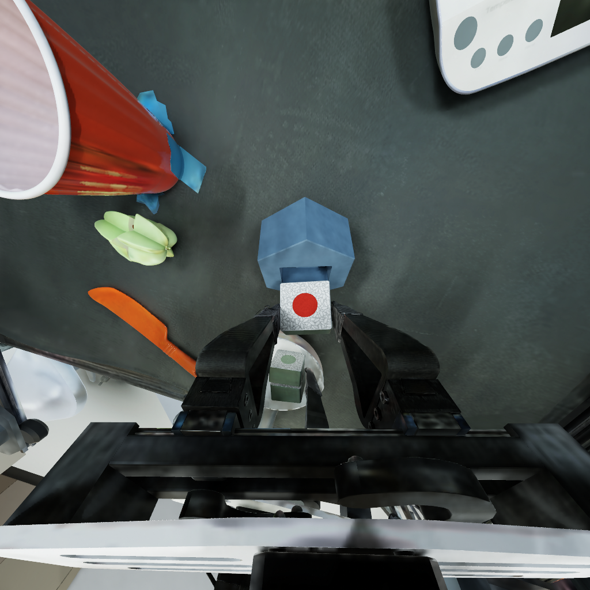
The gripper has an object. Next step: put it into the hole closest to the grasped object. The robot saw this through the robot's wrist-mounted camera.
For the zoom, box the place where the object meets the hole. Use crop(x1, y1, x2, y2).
crop(230, 230, 350, 350)
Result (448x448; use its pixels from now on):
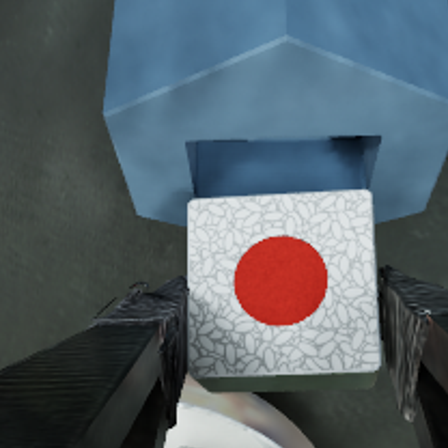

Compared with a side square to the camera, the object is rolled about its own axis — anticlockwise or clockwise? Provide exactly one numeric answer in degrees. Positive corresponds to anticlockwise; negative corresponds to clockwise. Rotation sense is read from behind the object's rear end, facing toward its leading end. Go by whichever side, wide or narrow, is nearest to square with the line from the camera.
3.7

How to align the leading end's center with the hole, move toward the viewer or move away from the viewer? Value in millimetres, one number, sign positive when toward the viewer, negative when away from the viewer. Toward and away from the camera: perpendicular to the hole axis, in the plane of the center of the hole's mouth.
5.2

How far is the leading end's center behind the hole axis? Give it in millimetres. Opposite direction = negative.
5.2

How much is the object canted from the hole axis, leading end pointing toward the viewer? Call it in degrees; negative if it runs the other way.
6.1

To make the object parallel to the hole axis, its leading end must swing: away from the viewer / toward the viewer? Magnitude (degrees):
Away, 6.1 deg

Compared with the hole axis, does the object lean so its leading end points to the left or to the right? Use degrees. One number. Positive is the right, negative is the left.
0.6

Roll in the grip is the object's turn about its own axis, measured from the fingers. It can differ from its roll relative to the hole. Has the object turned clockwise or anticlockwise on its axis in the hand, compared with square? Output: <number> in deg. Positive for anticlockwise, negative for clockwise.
6.3

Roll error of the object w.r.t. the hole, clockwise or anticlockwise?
Anticlockwise

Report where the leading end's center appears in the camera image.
(281, 213)

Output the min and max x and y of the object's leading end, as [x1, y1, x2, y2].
[186, 187, 372, 235]

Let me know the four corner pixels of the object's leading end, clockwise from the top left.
(186, 197), (372, 187), (367, 228), (205, 235)

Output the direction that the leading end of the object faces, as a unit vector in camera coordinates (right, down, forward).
[0.00, -0.94, 0.35]

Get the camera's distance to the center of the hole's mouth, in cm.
15.2 cm

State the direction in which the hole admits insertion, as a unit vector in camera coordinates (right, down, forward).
[0.00, -0.89, 0.45]

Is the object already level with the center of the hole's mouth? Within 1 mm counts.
No

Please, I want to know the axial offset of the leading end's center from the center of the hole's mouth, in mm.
8.0 mm

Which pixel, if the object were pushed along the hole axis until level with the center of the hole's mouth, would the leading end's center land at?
(280, 182)

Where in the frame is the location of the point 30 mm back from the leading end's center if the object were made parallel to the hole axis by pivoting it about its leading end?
(285, 345)
